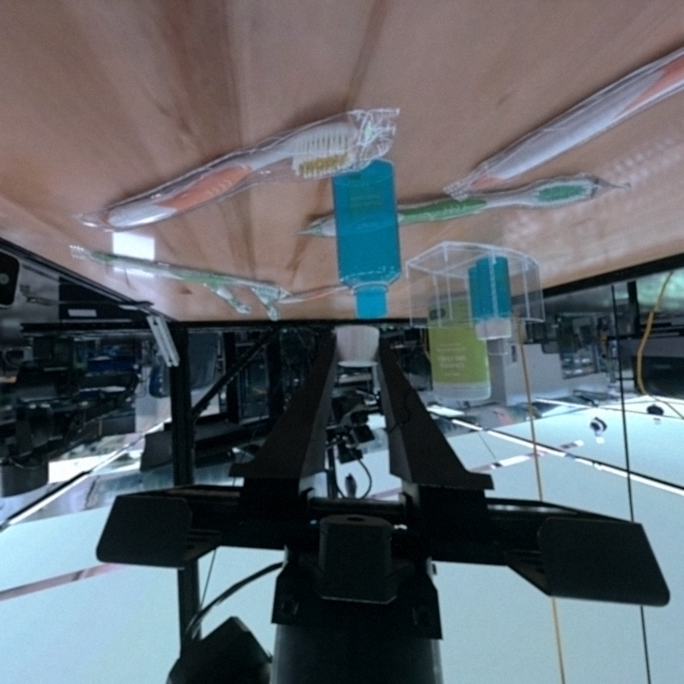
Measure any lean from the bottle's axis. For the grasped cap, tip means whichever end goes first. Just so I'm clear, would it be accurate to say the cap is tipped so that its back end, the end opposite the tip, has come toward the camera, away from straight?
Yes
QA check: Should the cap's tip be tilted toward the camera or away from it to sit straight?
The tip should be tilted 10° toward the camera.
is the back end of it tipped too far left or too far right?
left
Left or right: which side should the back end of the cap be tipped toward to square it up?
Right
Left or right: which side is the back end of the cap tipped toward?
Left
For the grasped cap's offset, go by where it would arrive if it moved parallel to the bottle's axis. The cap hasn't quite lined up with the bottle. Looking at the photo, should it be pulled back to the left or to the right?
It should be pulled back to the right.
